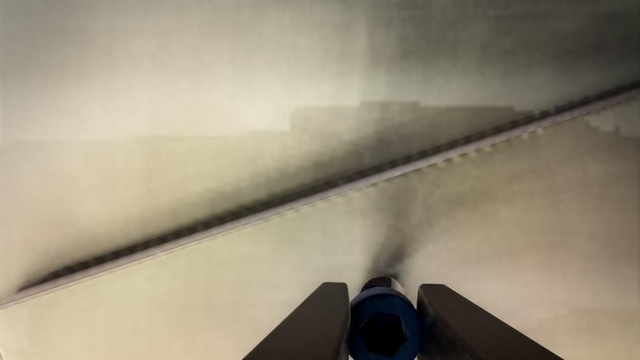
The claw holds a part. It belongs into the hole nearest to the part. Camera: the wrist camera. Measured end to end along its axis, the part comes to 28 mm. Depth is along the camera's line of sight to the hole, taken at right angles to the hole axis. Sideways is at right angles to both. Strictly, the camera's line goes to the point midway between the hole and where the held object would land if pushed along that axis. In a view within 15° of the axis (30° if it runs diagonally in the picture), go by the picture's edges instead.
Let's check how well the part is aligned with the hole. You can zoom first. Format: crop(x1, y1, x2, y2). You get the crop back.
crop(310, 230, 440, 360)
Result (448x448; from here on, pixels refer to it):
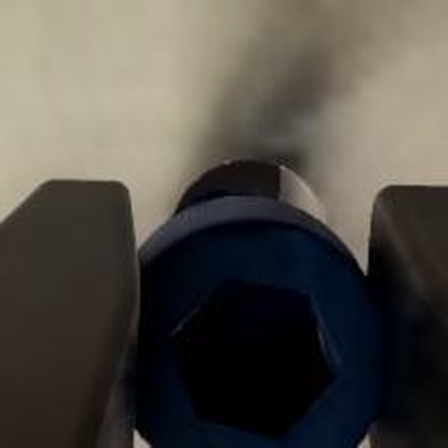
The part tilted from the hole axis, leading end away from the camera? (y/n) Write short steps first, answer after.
If it were straight, the part would be seen about 18° from end-on
It's seen about 9° from end-on
Its back end leans 18 - 9 = 9° towards the camera, so its leading end points away from the camera
So: Yes
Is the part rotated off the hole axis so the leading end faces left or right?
Right
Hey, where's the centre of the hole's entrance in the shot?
[248, 236]
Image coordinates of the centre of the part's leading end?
[225, 258]
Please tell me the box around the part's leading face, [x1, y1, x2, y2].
[156, 188, 295, 328]
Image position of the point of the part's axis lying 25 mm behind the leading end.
[248, 342]
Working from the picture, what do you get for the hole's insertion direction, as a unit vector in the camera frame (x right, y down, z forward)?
[-0.07, -0.08, 0.99]
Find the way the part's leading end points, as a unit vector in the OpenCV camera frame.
[0.04, 0.03, 1.00]
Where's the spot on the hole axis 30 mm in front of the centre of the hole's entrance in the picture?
[357, 405]
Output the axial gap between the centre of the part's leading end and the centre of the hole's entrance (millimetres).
1.6 mm
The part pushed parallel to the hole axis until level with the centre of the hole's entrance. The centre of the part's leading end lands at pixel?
[221, 251]
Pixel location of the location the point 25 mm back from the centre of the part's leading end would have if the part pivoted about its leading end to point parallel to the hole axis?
[308, 400]
